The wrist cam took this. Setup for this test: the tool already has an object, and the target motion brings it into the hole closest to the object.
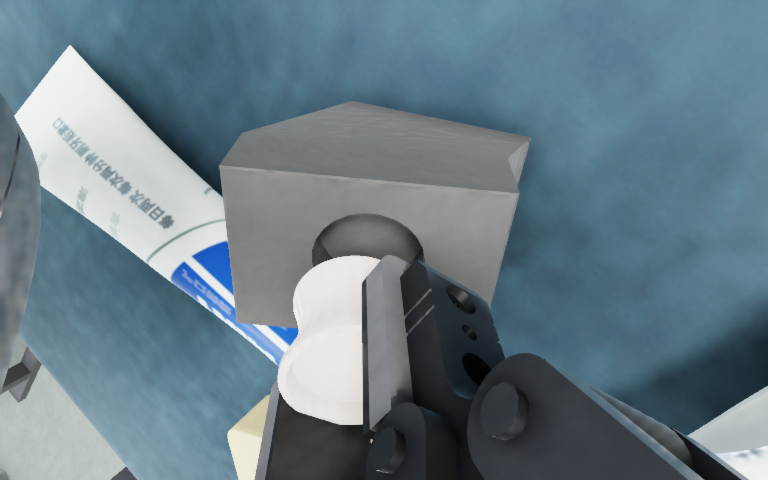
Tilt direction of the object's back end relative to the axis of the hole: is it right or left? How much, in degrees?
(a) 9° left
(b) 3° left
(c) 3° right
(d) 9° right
d
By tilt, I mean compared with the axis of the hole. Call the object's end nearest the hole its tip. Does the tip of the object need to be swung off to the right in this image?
Yes.
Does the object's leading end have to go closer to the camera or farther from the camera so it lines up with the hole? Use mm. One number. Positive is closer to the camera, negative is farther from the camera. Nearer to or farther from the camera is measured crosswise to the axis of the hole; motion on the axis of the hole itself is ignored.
0.0
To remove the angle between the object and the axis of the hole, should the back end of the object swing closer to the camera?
yes
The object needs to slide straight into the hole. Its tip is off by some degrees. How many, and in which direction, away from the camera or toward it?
3 degrees, toward the camera.
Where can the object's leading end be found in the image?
(352, 300)
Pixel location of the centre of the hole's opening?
(368, 261)
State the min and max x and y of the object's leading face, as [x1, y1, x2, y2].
[293, 255, 410, 339]
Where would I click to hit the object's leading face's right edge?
(409, 302)
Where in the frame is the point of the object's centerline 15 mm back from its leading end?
(356, 351)
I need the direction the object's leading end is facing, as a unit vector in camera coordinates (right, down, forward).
[-0.10, -0.61, 0.78]
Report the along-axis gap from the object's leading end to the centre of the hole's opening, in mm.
15.4
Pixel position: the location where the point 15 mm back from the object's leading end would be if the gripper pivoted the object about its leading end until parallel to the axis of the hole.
(345, 348)
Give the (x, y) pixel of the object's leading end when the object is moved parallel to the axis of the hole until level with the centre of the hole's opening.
(358, 260)
